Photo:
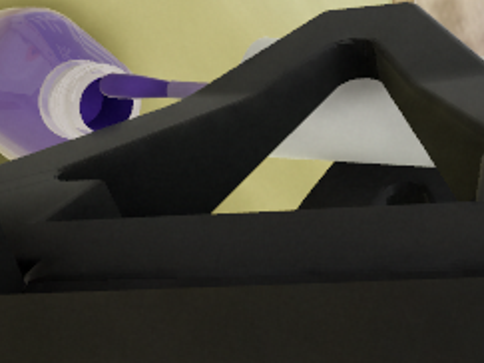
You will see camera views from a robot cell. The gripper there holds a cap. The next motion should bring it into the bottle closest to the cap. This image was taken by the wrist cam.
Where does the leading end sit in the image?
[104, 84]

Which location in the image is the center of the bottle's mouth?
[107, 104]

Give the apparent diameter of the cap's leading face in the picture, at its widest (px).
25

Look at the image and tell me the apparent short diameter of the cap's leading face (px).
15

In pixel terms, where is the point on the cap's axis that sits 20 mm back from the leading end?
[214, 92]

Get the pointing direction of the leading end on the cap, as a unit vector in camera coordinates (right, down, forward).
[-0.91, -0.02, 0.41]

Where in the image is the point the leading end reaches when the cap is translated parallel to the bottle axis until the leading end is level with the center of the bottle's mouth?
[99, 83]

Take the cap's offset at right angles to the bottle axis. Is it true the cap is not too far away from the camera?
Yes

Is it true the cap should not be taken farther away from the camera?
No

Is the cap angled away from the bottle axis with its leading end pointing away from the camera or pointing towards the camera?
towards

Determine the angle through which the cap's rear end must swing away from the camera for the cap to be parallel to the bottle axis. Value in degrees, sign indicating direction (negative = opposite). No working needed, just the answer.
-31

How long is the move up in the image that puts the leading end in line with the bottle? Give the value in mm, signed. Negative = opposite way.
-3.1

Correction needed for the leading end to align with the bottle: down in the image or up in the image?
down
